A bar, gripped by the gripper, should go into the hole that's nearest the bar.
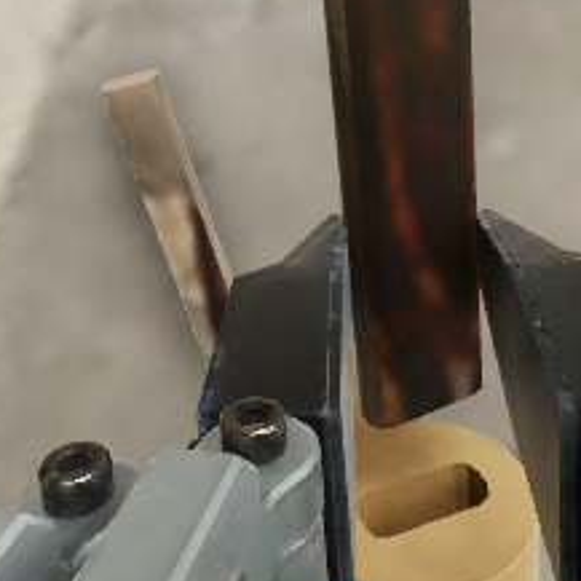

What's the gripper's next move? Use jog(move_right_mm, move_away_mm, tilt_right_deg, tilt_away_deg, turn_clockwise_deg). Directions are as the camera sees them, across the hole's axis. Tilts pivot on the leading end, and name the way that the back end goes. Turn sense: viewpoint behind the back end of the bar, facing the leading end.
jog(-0.6, 0.3, 0, 0, 6)
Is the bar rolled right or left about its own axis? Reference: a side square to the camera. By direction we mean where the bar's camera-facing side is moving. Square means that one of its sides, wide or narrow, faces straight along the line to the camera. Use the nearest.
Right
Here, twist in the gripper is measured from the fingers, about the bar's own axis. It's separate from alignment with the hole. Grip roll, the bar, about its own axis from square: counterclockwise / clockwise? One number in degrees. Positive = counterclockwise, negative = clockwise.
26
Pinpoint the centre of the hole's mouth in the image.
(423, 498)
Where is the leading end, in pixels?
(421, 396)
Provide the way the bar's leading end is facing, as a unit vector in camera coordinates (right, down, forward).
[0.08, 0.93, 0.35]
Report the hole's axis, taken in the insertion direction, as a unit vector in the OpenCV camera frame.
[0.07, 0.93, 0.35]
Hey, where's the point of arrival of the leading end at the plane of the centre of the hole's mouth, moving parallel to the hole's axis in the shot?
(427, 499)
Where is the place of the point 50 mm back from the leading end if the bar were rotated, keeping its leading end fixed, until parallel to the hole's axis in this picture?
(405, 94)
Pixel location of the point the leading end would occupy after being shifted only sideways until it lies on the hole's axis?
(417, 395)
